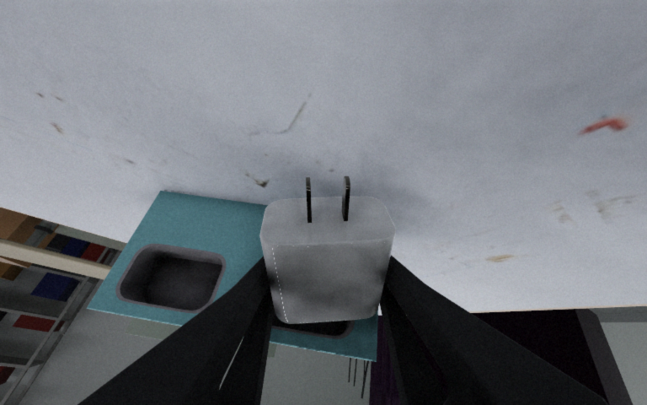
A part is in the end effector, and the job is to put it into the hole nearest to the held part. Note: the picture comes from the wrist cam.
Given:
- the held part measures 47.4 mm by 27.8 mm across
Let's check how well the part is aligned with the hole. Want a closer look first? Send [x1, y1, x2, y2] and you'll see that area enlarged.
[190, 130, 460, 400]
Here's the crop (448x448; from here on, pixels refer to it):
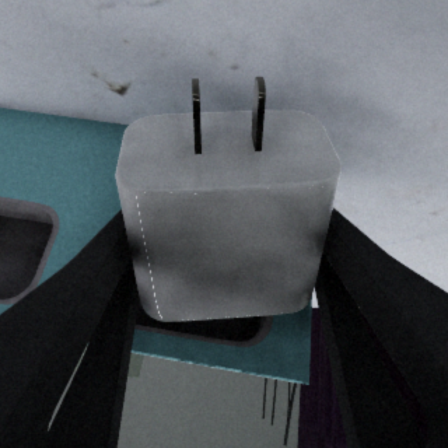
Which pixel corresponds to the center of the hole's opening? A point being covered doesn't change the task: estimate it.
(188, 278)
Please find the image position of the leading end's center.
(225, 275)
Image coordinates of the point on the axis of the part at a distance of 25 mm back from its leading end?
(226, 216)
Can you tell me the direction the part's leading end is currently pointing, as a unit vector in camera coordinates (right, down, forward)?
[0.00, 0.82, 0.57]
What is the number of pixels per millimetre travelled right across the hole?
3.3
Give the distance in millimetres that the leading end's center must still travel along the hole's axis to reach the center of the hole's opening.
Unclear when looking along the axis: probably 0 to 11 mm. A side view would settle it.
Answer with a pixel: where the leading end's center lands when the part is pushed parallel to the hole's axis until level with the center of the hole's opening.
(225, 280)
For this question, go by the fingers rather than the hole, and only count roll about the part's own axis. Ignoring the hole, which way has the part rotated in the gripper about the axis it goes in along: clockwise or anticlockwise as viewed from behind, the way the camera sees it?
anticlockwise
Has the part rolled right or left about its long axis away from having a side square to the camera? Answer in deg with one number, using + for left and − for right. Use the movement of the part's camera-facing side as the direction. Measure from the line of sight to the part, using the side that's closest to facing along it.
-5
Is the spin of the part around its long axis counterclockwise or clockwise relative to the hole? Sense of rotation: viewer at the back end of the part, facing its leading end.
Counterclockwise
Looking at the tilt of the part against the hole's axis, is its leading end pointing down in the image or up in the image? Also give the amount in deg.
23° down
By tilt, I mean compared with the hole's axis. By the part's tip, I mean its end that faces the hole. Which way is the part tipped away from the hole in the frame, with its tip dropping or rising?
dropping
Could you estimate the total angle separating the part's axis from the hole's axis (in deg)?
23
